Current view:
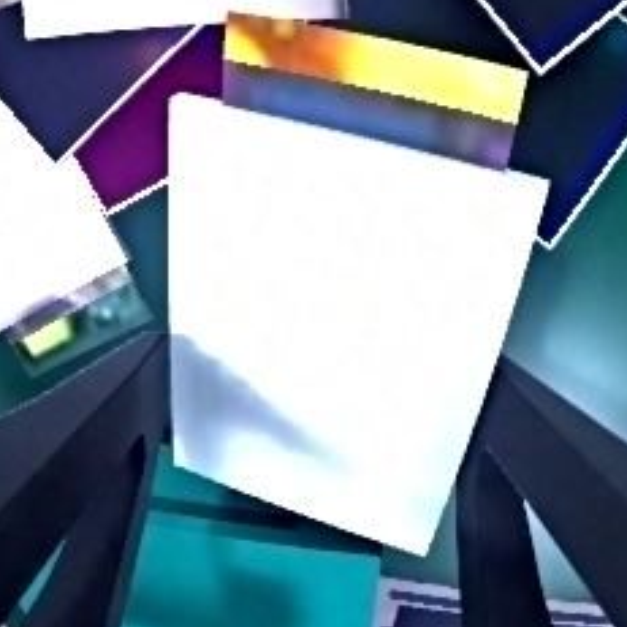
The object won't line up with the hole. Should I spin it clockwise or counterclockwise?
Spin it 12° counterclockwise.
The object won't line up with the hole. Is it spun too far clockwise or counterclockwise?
It's spun 12° too far clockwise.
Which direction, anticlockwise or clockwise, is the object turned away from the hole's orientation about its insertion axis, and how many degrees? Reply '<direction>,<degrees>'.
clockwise,12
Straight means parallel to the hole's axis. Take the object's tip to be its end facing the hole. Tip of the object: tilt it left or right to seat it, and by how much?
Right by 7°
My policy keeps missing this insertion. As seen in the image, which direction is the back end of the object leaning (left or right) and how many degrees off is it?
Right, 7 degrees
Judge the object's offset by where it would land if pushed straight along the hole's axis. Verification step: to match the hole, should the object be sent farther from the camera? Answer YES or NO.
YES
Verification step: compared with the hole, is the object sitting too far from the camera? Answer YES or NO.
NO
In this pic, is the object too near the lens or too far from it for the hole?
Too near
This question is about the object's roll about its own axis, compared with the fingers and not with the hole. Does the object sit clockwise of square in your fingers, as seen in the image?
Yes
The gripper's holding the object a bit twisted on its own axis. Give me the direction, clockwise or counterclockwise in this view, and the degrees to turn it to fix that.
Counterclockwise, 19°
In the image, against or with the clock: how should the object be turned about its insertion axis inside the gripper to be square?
against the clock
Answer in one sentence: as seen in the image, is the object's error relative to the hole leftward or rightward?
Its error is rightward.
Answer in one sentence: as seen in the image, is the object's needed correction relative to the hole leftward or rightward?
Its needed correction is leftward.
